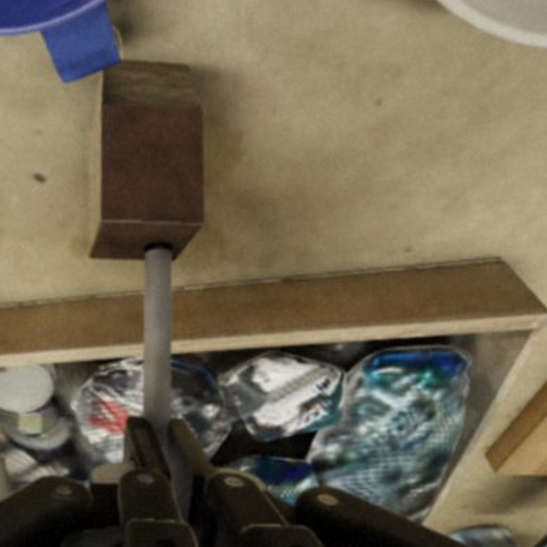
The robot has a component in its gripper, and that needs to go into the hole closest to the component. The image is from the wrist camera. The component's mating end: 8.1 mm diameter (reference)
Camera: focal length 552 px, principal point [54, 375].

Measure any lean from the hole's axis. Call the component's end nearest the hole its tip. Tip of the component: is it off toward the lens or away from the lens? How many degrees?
Away from the lens, 4.2°

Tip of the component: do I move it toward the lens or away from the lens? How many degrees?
Toward the lens, 4.2°

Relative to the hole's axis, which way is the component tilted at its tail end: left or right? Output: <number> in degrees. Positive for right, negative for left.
-0.7
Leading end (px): [158, 250]
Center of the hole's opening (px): [158, 247]
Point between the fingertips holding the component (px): [152, 446]
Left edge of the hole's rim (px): [143, 248]
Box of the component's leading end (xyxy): [145, 244, 171, 255]
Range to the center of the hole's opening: 17.9 cm

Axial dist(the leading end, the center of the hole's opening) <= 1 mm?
Yes
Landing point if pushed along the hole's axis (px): [158, 247]
